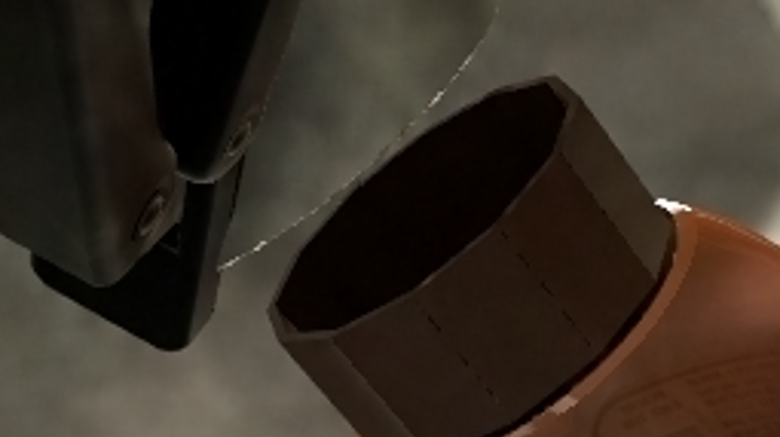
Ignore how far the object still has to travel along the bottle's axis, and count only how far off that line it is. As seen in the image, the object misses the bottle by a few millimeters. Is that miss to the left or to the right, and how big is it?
To the left, 3.3 mm
